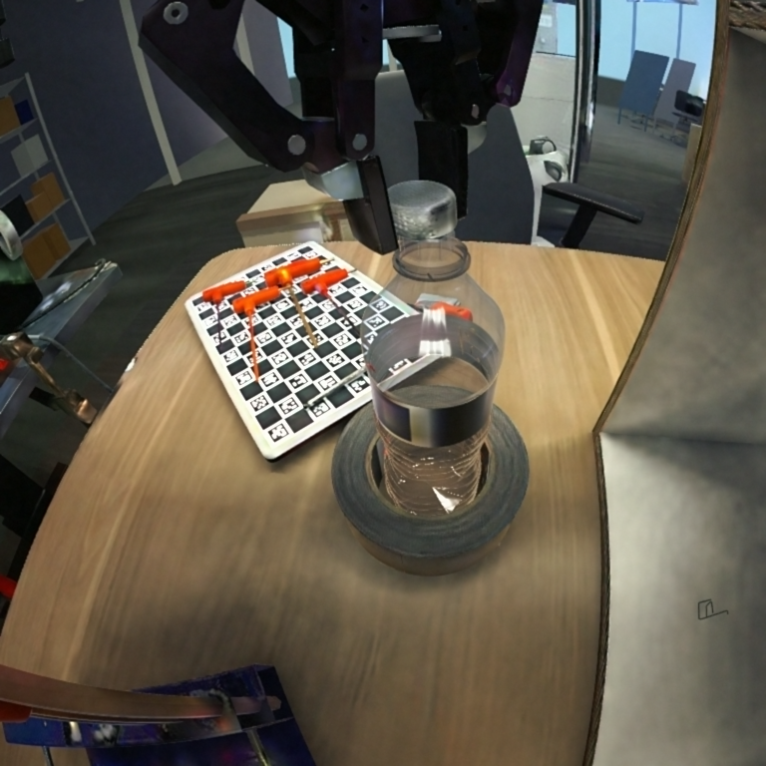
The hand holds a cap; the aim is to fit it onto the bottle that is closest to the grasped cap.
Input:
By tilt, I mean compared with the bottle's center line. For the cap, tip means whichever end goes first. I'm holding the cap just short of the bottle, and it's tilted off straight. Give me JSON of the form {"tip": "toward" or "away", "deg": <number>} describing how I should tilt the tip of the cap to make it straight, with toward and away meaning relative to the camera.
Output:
{"tip": "toward", "deg": 4}

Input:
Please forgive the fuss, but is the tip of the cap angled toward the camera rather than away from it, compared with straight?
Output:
No

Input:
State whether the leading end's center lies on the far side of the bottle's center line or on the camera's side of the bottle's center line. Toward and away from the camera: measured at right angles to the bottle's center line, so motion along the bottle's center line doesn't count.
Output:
Far side

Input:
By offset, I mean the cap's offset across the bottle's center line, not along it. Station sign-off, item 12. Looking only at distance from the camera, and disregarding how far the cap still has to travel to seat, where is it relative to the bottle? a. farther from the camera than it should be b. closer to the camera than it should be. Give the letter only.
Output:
a
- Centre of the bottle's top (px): (425, 229)
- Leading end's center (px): (421, 220)
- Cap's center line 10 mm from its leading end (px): (419, 196)
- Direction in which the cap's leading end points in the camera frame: [0.10, 0.60, 0.79]
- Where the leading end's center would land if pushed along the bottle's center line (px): (421, 226)
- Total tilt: 4°
